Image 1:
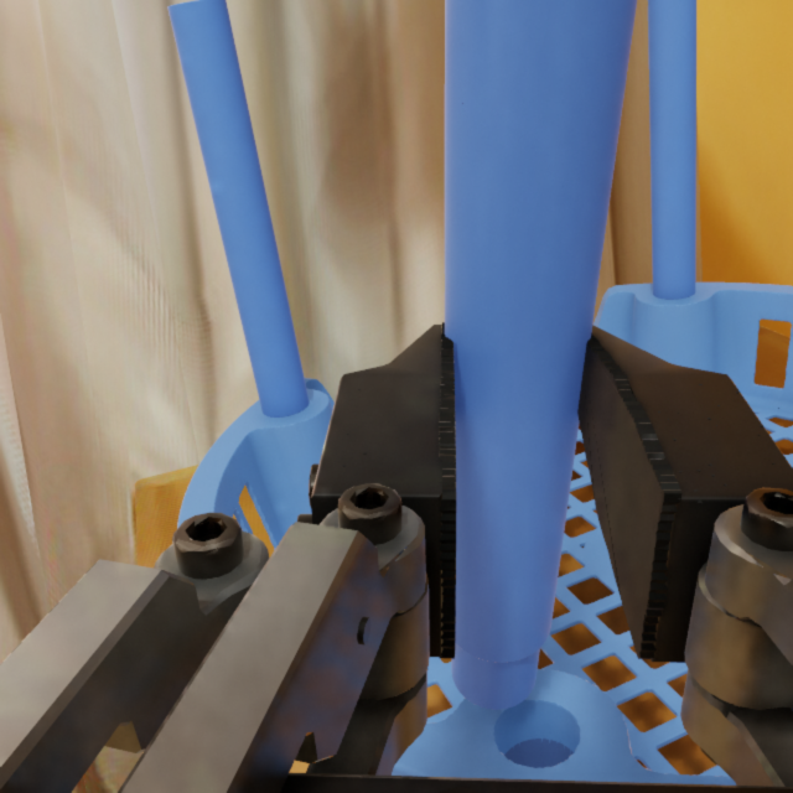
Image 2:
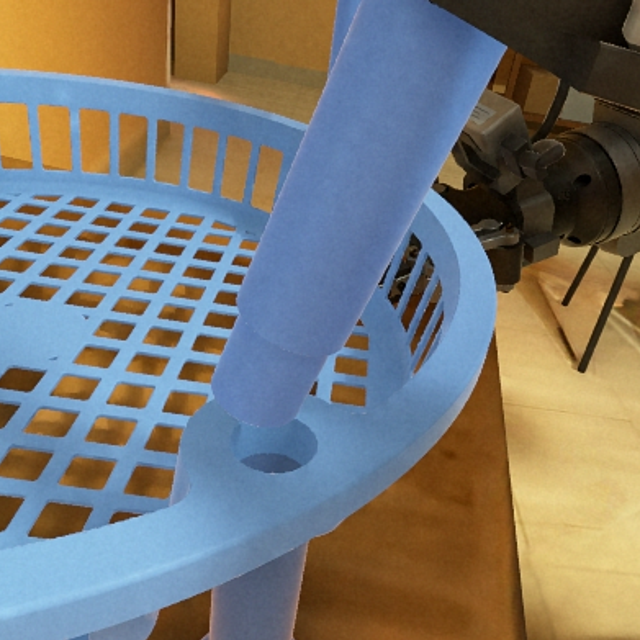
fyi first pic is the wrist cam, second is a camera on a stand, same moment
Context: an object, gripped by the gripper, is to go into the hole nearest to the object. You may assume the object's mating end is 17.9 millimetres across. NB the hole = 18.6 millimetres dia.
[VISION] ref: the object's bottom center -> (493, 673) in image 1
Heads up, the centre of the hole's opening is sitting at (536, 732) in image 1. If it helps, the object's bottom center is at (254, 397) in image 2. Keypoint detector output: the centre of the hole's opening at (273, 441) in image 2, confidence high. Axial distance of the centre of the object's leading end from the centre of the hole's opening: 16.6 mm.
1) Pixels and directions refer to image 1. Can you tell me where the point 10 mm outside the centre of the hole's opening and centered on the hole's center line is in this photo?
(533, 697)
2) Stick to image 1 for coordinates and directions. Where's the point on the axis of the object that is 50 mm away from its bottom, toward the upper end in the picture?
(504, 512)
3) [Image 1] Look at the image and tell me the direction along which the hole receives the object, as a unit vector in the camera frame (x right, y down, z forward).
[0.14, 0.90, 0.40]
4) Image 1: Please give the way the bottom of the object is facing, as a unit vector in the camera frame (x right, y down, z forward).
[0.04, 0.78, 0.63]
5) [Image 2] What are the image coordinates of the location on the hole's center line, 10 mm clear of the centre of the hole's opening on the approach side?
(277, 405)
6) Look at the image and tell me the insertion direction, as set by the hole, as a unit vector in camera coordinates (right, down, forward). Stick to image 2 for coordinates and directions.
[-0.17, 0.84, 0.52]
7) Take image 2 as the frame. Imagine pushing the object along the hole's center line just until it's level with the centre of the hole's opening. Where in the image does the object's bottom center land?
(248, 460)
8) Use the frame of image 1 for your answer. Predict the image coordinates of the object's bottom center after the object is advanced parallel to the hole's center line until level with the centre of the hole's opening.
(500, 730)
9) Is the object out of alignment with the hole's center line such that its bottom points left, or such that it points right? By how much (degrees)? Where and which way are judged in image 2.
Left, 16°
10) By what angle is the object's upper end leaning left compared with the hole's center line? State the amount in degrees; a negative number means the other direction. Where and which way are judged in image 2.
-16
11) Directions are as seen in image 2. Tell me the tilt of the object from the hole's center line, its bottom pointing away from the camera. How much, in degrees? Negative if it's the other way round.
+2
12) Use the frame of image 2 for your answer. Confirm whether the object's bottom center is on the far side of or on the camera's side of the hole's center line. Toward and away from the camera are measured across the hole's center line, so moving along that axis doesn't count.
Camera's side
